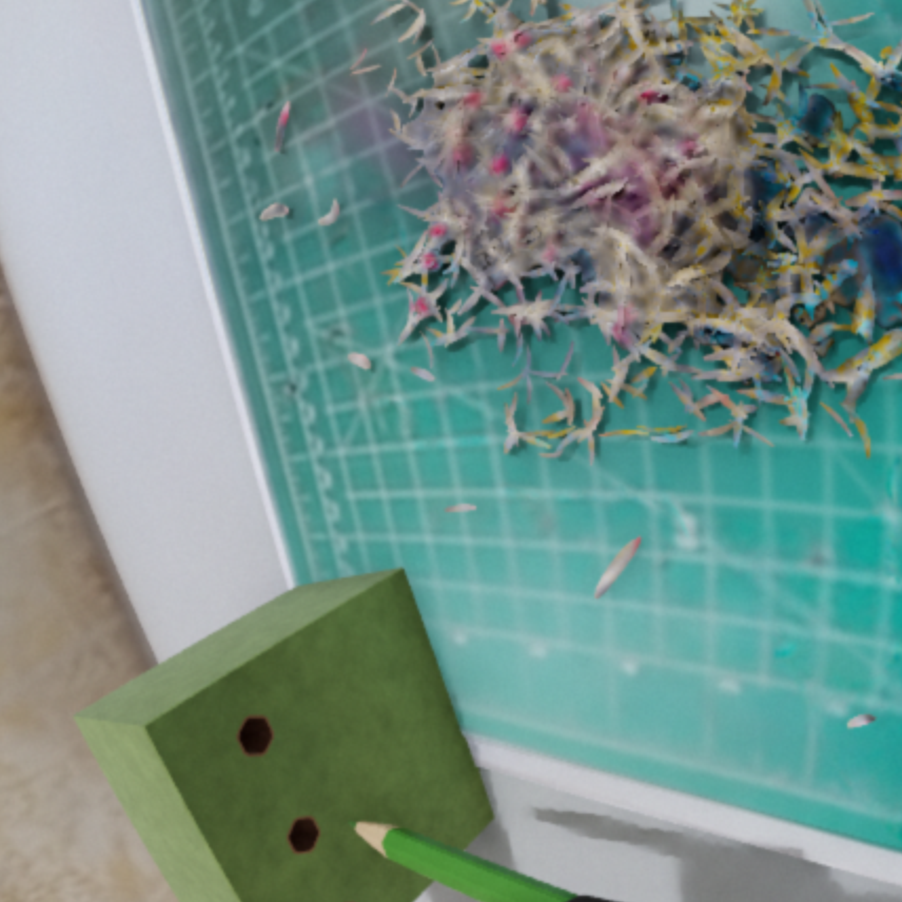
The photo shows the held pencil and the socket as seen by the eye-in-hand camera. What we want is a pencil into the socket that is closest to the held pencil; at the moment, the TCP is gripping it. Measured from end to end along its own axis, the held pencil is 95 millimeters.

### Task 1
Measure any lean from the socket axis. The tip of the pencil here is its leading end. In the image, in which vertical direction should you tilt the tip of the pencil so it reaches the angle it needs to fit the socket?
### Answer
Down
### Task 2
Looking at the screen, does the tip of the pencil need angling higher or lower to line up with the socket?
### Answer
Lower
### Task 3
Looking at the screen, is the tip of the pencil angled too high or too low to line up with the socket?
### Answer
Too high
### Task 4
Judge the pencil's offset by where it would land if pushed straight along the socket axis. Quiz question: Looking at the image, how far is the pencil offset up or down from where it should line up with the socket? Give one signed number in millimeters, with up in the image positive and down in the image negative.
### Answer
+6 mm
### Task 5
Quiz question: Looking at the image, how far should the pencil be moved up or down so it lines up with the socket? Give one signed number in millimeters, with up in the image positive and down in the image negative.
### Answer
-6 mm
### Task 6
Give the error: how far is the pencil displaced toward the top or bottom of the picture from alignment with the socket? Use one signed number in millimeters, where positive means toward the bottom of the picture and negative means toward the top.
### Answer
-6 mm
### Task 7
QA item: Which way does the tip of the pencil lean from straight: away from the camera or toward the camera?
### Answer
The tip leans 7° away from the camera.
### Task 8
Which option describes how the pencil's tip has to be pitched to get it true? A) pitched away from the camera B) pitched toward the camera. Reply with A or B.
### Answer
B
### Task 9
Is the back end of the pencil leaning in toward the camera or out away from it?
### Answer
toward
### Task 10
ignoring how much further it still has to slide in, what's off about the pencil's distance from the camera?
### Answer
it's too far
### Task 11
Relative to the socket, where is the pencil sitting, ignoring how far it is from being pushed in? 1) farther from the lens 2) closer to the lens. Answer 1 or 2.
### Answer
1
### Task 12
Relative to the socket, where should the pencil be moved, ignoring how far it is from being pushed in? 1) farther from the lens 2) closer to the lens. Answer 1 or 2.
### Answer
2
